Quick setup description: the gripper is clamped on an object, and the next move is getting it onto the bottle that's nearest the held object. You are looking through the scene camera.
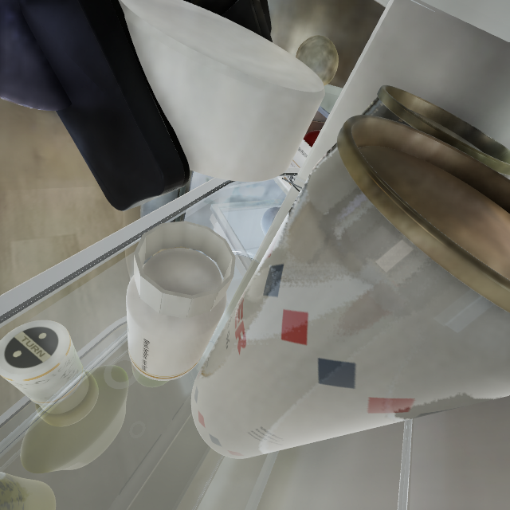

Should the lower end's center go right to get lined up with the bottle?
yes
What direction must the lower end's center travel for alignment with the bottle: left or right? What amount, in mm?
2 mm right
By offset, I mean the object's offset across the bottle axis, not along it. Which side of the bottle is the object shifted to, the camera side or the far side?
The far side, 2 mm.
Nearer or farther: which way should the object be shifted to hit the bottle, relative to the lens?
Nearer
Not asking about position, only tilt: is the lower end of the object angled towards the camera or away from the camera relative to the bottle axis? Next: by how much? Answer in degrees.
0°
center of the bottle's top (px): (188, 255)
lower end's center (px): (211, 127)
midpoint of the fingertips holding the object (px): (227, 174)
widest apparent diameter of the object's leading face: 188 px
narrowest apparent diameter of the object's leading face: 79 px
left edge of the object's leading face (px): (117, 92)
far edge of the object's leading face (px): (218, 97)
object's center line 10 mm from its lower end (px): (221, 84)
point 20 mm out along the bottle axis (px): (197, 217)
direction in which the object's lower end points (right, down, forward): [-0.35, 0.62, 0.70]
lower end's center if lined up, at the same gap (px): (218, 133)
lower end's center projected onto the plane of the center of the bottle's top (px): (184, 250)
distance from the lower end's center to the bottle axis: 3 mm
